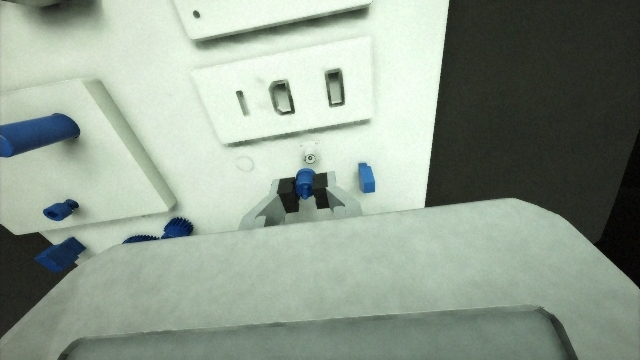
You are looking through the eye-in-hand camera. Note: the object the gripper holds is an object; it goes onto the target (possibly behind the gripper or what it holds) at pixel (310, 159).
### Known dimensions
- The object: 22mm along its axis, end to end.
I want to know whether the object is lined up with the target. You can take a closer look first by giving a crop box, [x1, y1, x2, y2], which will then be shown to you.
[260, 120, 360, 220]
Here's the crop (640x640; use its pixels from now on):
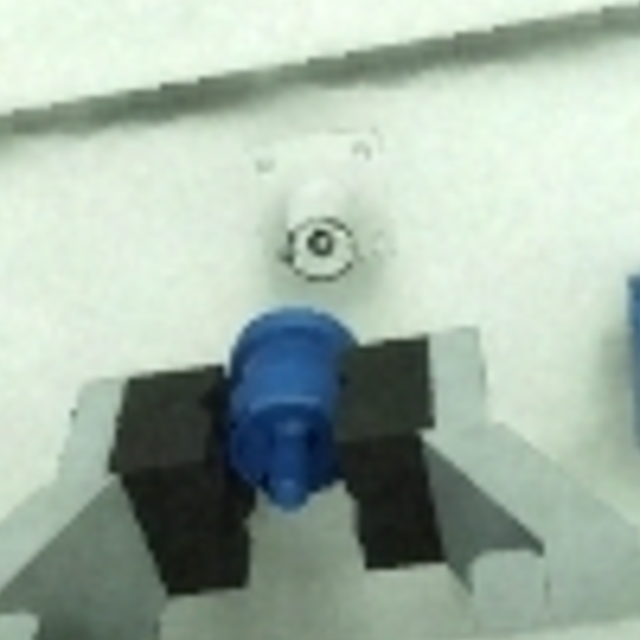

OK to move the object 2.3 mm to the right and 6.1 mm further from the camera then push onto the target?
Not yet. That move goes the wrong way. Tilt the object's tail end 8° nearer to the camera, pivoting on its leading end. Move the object 2.3 mm to the right and 6.1 mm nearer to the camera. Then push it straight on.

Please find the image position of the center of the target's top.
(321, 251)

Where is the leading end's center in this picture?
(297, 359)

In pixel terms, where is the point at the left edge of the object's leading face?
(230, 356)

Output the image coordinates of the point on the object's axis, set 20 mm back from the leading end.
(289, 482)

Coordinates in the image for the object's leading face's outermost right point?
(363, 362)

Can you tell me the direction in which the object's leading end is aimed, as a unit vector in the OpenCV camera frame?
[-0.01, -0.62, 0.78]

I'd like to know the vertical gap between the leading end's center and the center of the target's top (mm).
15.8 mm

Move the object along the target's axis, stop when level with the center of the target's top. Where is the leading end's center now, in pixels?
(300, 296)

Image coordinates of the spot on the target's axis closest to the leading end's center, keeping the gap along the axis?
(320, 310)
